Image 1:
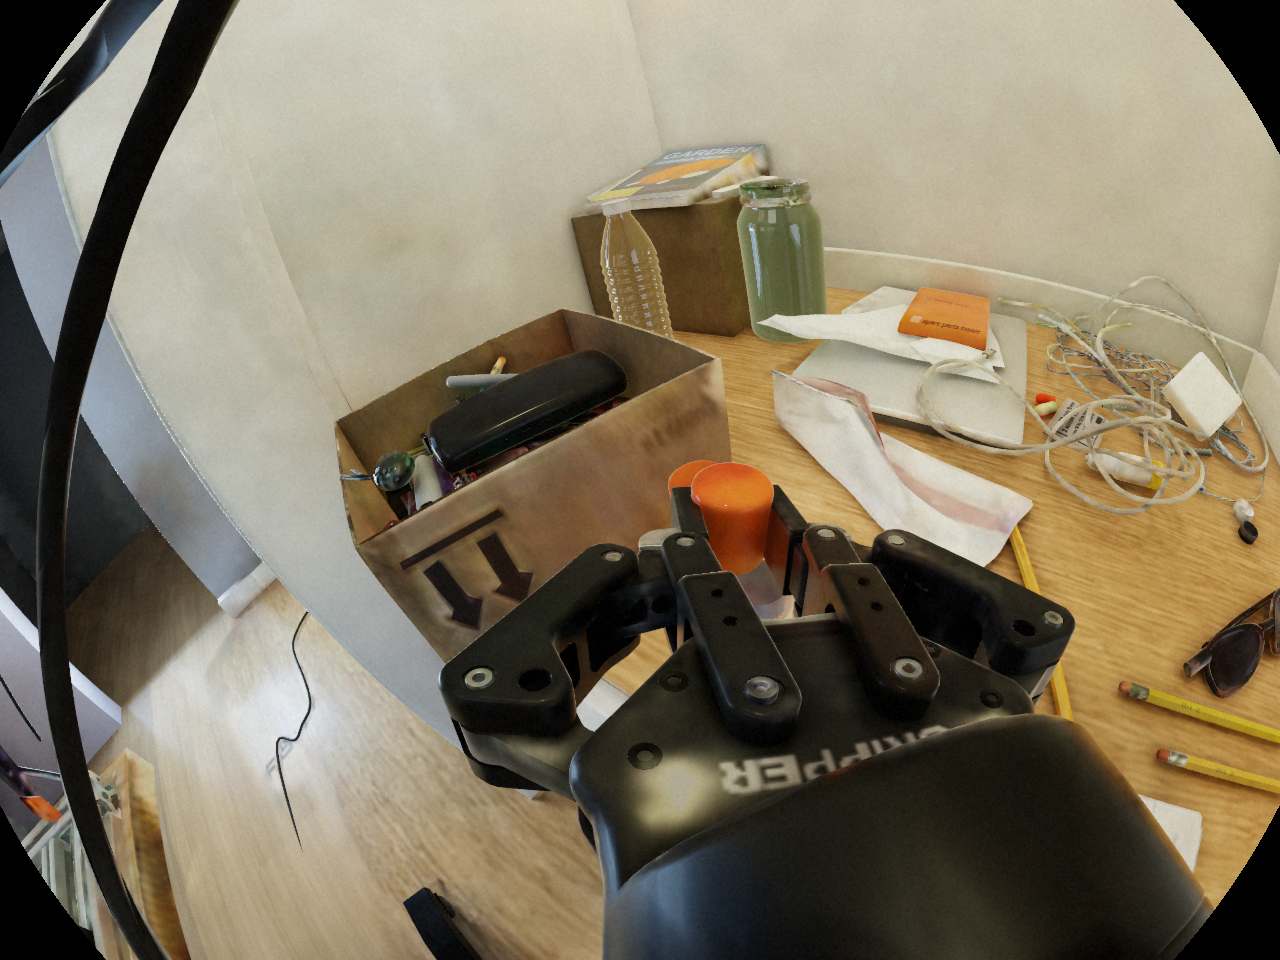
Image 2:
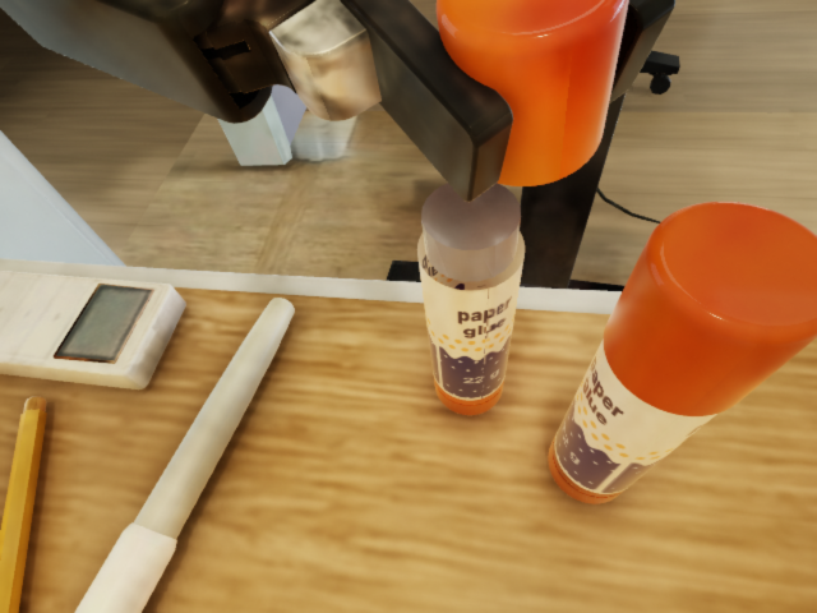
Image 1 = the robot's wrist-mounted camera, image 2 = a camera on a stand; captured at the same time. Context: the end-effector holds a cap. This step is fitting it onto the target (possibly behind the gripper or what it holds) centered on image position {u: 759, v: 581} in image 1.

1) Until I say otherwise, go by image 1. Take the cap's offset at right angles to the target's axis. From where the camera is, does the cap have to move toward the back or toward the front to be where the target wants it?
front

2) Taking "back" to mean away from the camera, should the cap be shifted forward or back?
forward

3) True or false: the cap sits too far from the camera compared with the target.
True

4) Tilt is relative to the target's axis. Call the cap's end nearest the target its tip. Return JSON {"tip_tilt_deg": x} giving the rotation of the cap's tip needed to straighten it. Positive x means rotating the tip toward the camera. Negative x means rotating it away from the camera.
{"tip_tilt_deg": -5}

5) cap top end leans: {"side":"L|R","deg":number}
{"side":"R","deg":10}

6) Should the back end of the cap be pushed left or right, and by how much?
Left, 10°

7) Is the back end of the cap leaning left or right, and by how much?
Right, 10°

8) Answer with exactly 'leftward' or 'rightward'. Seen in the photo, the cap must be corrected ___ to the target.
rightward
